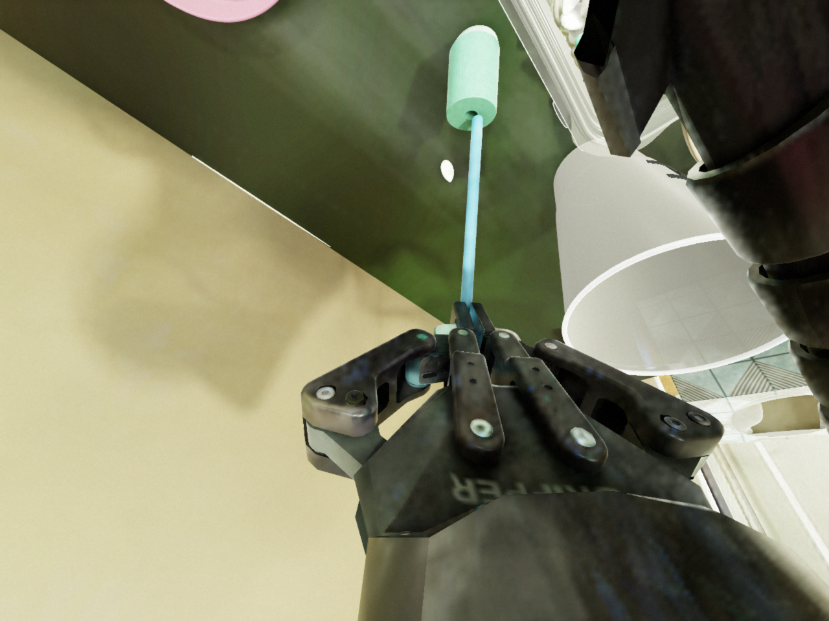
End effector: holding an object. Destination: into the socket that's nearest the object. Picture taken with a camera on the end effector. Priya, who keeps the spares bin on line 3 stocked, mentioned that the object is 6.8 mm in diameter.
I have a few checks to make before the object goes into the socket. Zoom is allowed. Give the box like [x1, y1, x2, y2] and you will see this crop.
[430, 90, 530, 190]
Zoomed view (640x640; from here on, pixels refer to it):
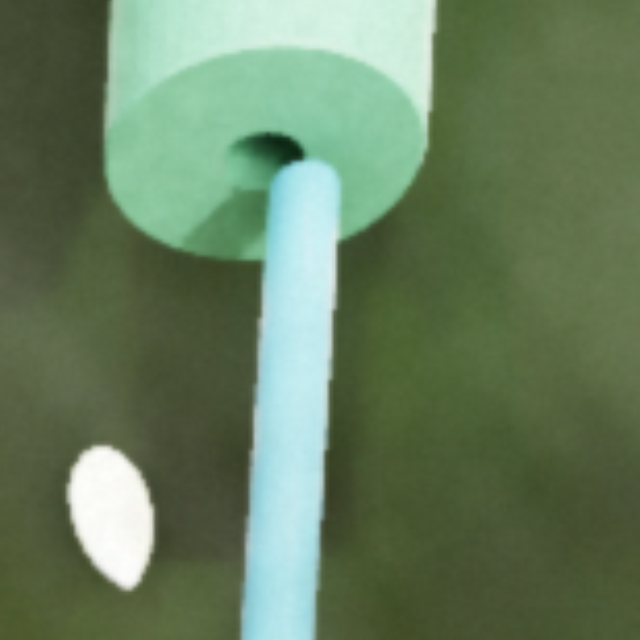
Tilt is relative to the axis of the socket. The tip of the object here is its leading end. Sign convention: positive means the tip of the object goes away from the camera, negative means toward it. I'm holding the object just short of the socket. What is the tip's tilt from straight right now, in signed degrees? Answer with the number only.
6
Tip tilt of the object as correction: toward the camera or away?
As correction, the tip should be tilted 6° toward the camera.
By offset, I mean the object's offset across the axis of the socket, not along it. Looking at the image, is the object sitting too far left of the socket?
No
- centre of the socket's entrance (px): (262,162)
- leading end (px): (305,180)
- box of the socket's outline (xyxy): [219, 132, 305, 190]
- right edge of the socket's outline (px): (305,159)
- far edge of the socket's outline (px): (261,190)
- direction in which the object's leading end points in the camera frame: [0.08, -0.99, 0.10]
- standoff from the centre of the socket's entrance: 2.1 mm
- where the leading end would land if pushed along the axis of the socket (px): (306,159)
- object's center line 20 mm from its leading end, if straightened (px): (295,382)
